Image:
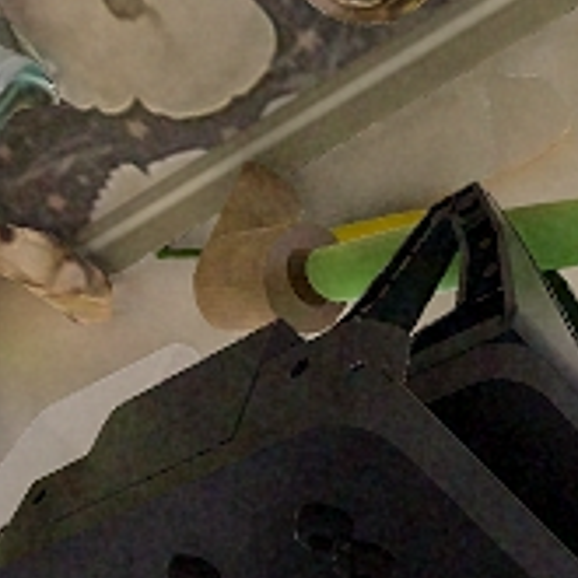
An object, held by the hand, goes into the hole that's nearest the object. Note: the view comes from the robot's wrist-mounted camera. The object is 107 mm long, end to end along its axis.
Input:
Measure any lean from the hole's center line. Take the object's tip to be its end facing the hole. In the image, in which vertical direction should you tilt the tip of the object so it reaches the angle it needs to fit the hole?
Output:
Up
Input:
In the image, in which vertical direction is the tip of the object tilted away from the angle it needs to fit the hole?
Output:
Down
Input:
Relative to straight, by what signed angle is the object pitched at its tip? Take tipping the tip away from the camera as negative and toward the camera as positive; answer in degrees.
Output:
-3°
